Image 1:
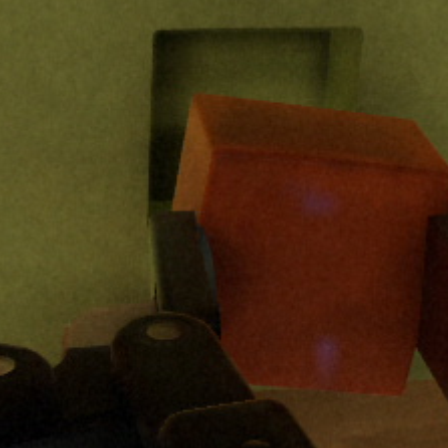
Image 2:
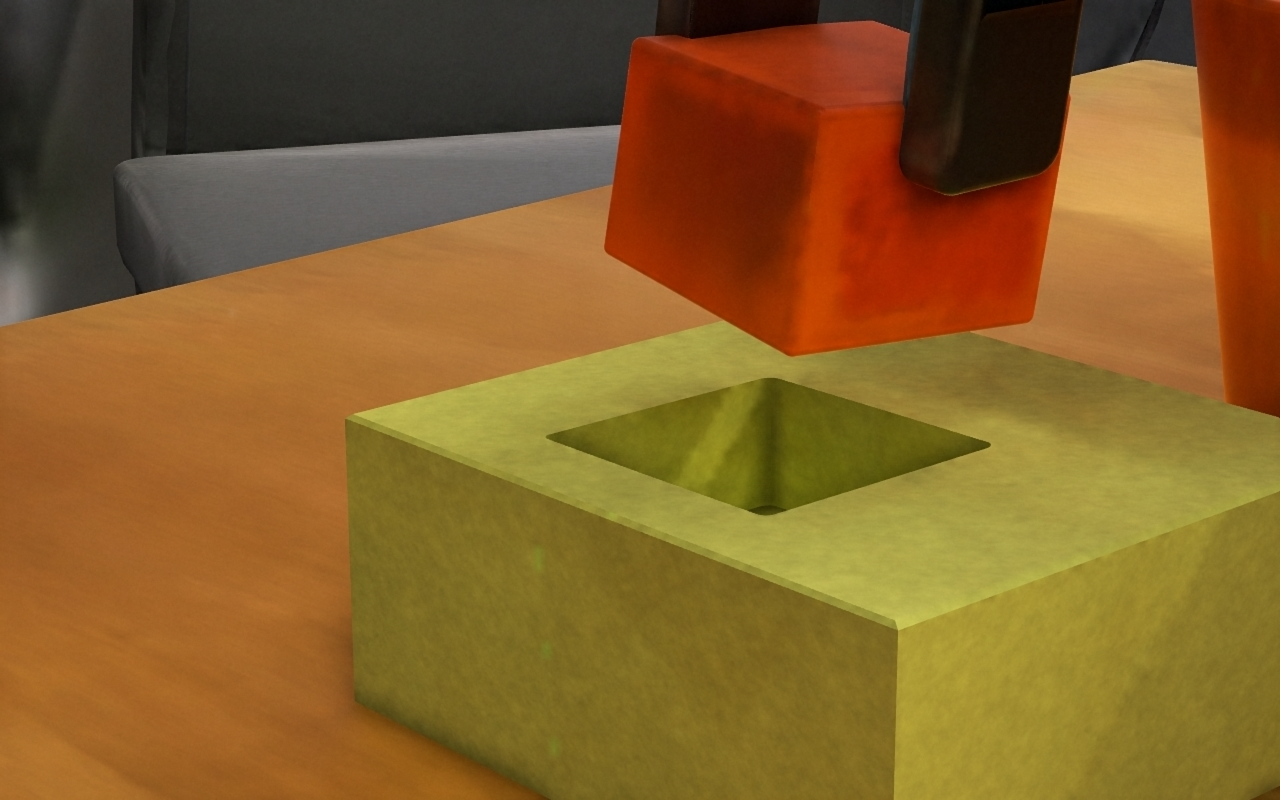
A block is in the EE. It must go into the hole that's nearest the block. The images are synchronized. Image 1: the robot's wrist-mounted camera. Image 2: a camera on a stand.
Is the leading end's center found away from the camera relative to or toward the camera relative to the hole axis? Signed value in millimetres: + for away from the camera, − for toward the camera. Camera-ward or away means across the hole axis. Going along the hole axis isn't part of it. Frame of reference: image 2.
6.8

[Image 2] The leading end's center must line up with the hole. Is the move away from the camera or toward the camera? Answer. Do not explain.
Toward

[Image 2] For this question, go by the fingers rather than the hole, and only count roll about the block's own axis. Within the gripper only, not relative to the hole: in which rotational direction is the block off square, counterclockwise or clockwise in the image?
Clockwise

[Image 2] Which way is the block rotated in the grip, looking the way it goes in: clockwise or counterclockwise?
clockwise

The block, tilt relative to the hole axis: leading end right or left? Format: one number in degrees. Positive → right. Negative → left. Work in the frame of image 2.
-6

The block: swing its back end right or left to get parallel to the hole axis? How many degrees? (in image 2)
6 deg left

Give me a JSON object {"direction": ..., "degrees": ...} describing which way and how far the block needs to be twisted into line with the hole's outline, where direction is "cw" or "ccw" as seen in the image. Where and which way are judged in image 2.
{"direction": "ccw", "degrees": 7}

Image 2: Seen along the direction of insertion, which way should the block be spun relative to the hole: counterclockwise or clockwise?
It should be spun counterclockwise.

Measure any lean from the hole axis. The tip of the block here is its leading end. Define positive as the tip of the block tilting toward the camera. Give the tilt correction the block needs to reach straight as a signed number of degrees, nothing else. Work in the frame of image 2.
3
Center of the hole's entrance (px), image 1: (254, 131)
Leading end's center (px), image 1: (283, 207)
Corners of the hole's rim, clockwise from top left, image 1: (152, 28), (363, 26), (347, 225), (147, 233)
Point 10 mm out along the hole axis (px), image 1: (269, 147)
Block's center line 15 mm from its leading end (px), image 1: (299, 243)
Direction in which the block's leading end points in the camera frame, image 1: [-0.04, -0.35, 0.94]
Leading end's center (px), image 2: (815, 289)
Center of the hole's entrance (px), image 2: (767, 440)
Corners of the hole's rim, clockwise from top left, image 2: (541, 436), (769, 374), (996, 445), (765, 518)
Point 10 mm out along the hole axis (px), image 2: (768, 359)
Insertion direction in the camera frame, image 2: [0.00, 0.95, 0.30]
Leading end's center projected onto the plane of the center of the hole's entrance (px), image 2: (813, 423)
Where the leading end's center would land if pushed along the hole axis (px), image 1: (257, 176)
